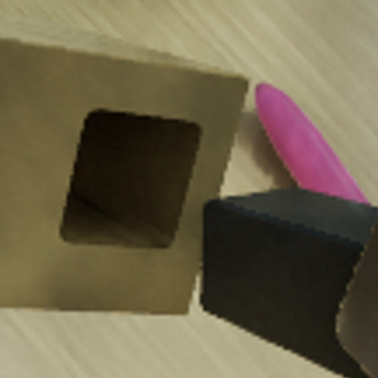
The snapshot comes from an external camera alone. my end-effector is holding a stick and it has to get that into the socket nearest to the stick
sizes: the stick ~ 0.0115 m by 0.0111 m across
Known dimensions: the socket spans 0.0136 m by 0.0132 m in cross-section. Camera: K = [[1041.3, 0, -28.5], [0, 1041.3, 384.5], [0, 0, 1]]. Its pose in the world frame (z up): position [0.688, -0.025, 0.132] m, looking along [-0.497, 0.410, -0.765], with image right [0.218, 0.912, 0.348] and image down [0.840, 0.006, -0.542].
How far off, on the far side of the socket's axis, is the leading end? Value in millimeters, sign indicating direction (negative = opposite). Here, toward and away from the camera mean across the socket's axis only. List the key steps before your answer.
Leading end at (246, 247), socket at (131, 182)
Gap along the axis ≈ 8.3 mm
Pushed straight in, it lands at (198, 223)
Its miss has a component of 78.9 px further from the camera
Scale that way ≈ 8.04 px/mm
Offset = 78.9 / 8.04 = 9.8 mm
Final answer: 9.8
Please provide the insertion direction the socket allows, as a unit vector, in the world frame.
[-0.84, 0.00, -0.54]
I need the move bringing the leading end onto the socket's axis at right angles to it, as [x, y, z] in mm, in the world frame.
[-1.9, -9.2, 2.9]
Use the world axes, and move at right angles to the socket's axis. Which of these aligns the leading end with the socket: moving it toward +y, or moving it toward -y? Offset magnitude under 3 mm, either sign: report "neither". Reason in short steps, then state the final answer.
Move toward the bottom of the picture ≈ -0.5 mm, along [0.51, -0.30, -0.80]
Move further from the camera ≈ -9.8 mm, along [0.16, 0.95, -0.26]
y: -0.5 × -0.3 + -9.8 × 0.95 = -9.2 mm
Final answer: -y
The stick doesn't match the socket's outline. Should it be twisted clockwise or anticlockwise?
clockwise
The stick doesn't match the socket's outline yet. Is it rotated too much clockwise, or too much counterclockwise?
It's rotated too much counterclockwise.
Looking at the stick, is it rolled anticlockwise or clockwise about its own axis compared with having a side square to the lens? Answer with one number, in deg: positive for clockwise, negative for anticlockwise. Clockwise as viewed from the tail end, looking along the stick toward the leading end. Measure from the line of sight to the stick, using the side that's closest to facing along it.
-24
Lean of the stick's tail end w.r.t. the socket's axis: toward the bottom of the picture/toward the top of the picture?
Up
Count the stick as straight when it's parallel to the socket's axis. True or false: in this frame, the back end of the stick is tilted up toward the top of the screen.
True
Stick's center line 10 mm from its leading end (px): (314, 271)
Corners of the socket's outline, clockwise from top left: (85, 107), (204, 122), (172, 250), (57, 242)
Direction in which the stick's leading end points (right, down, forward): [-0.37, -0.33, 0.87]
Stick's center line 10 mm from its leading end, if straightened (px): (312, 281)
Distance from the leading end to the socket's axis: 9.8 mm
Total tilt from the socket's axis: 6°
